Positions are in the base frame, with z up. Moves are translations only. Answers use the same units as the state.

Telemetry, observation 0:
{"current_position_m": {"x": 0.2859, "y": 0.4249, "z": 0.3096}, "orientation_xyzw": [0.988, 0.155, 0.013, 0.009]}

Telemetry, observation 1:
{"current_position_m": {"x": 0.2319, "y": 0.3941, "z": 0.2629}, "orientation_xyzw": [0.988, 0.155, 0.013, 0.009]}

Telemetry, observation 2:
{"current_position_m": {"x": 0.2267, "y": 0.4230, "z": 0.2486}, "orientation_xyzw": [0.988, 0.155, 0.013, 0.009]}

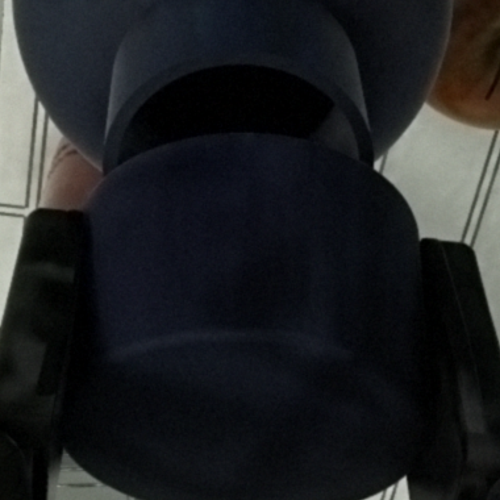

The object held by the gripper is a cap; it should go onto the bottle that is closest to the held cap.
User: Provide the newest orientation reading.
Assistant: [0.988, 0.155, 0.013, 0.009]
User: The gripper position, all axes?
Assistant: {"x": 0.2267, "y": 0.4230, "z": 0.2486}
